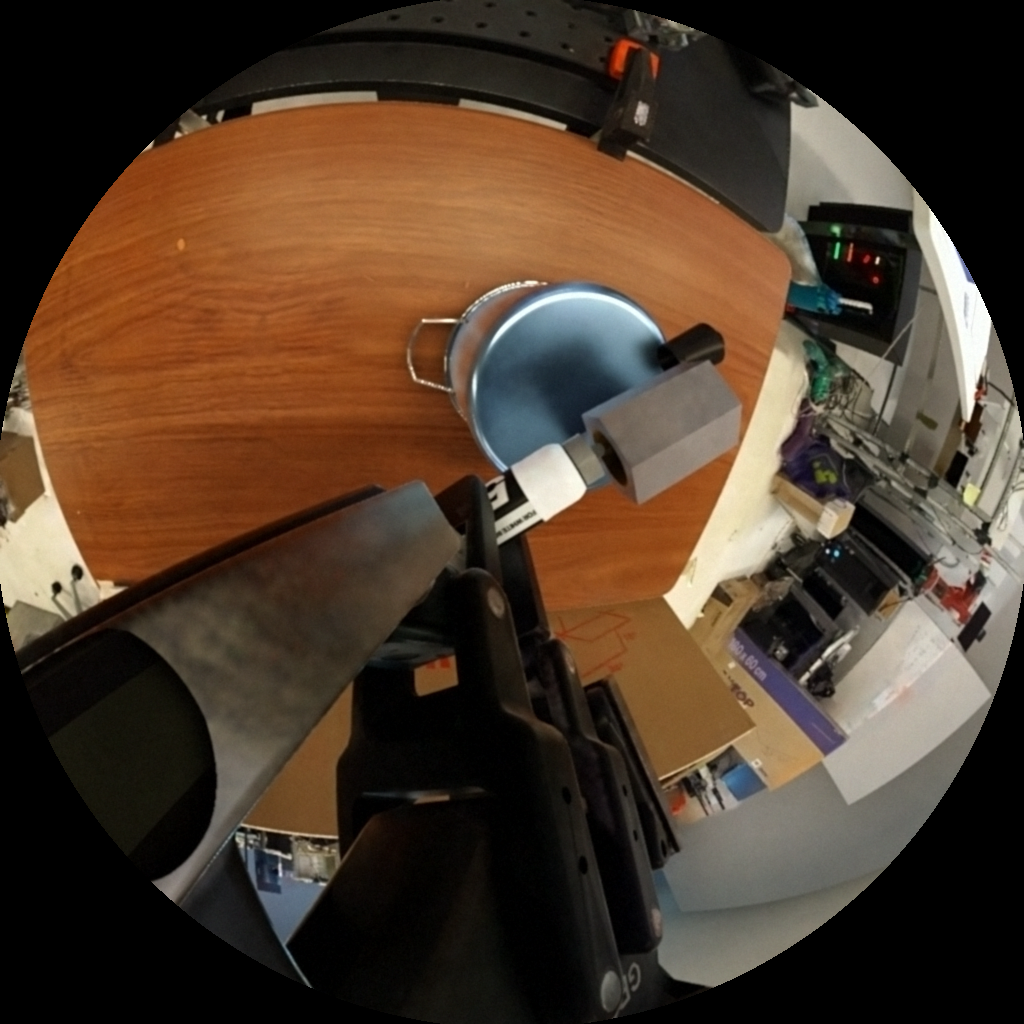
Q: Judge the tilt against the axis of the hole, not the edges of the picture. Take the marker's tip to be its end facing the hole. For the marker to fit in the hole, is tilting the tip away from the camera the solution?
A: Yes
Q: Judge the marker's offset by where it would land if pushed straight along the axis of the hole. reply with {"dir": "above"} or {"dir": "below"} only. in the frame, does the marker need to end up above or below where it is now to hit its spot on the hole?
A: {"dir": "below"}
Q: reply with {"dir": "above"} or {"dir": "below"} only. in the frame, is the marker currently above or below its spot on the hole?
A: {"dir": "above"}
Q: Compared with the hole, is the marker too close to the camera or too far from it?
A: Too close
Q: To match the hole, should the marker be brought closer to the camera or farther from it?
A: Farther
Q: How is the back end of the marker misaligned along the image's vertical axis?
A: Tilted down
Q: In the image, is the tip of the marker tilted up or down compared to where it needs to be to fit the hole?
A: up
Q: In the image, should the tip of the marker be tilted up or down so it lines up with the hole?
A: down
